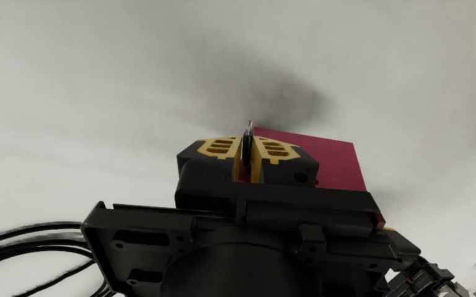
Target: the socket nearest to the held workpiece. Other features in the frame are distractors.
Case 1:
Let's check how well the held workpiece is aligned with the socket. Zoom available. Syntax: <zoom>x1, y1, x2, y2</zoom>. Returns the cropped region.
<zoom>200, 100, 300, 200</zoom>
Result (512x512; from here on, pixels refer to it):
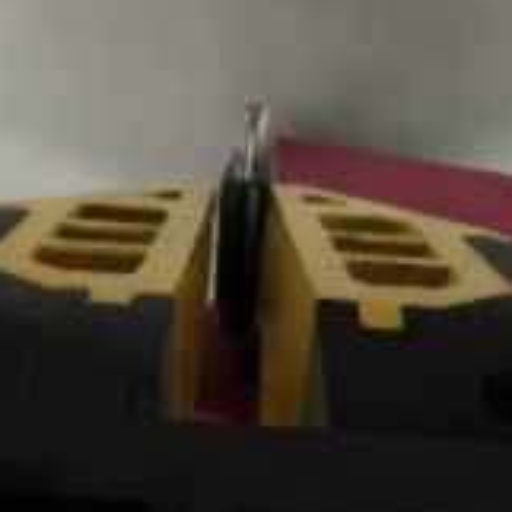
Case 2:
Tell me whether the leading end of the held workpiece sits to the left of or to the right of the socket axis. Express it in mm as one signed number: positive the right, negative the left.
-3.5
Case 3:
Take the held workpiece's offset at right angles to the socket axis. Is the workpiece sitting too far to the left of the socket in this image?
Yes
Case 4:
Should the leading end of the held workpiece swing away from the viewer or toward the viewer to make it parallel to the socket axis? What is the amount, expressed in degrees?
1.2° toward
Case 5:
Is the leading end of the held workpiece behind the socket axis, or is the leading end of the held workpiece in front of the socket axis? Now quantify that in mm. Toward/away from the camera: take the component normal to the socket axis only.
3.5 mm behind
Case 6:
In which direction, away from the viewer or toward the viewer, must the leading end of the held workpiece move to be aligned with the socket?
toward
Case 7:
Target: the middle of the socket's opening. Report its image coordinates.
(257, 355)
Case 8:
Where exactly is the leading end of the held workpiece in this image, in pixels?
(235, 328)
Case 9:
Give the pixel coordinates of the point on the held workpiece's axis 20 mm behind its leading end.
(245, 211)
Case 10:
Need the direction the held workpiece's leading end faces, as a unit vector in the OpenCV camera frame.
[-0.05, 0.82, 0.57]
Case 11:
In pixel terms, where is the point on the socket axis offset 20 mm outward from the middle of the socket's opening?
(269, 236)
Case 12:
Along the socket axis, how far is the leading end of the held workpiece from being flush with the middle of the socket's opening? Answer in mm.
1.6 mm
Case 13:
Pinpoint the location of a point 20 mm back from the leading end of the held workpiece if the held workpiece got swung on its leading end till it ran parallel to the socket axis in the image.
(246, 209)
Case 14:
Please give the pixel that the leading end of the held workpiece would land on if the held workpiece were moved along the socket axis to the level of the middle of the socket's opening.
(234, 337)
